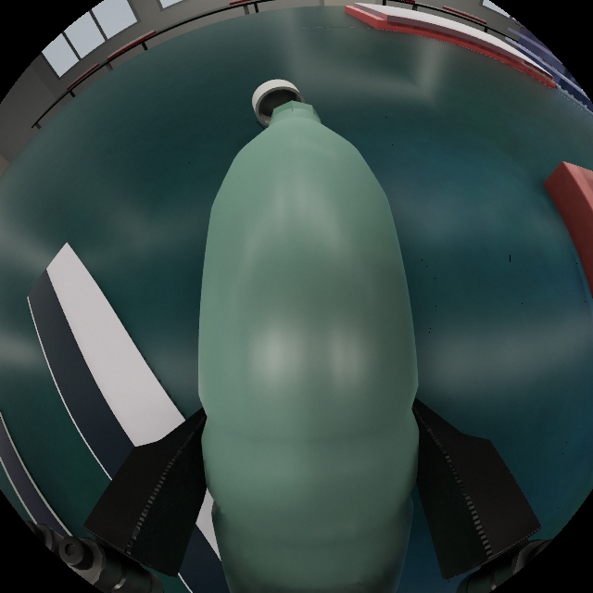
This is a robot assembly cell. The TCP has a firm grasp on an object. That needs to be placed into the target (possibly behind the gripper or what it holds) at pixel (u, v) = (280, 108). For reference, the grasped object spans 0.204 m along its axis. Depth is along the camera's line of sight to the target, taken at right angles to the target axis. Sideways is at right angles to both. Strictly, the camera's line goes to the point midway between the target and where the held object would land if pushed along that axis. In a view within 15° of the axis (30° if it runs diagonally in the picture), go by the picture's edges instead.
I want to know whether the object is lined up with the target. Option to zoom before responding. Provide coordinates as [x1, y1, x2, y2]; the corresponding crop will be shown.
[170, 20, 430, 280]
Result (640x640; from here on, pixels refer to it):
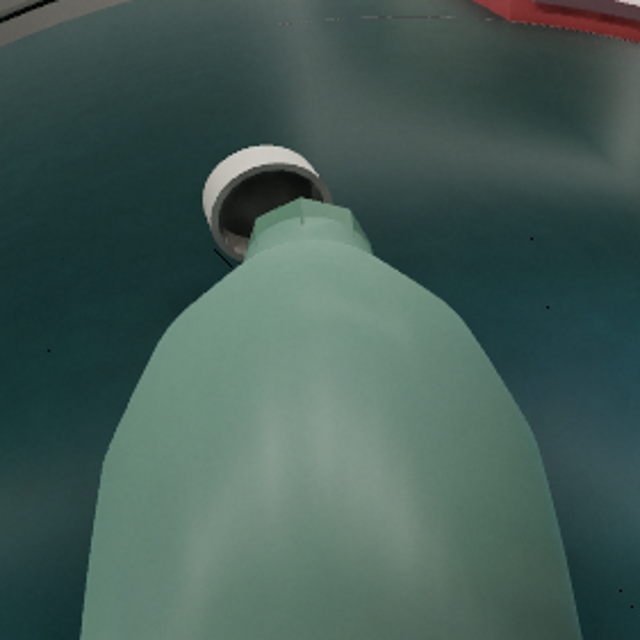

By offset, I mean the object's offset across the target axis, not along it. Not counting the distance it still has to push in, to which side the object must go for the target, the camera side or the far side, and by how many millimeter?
To the far side, 6.5 mm.

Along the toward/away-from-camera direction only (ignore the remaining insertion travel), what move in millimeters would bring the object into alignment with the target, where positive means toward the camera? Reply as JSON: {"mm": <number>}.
{"mm": -6.5}
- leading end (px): (307, 248)
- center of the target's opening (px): (272, 216)
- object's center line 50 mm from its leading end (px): (318, 427)
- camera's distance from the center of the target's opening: 16.0 cm
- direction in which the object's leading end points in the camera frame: [-0.04, -0.96, 0.28]
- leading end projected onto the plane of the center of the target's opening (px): (273, 191)
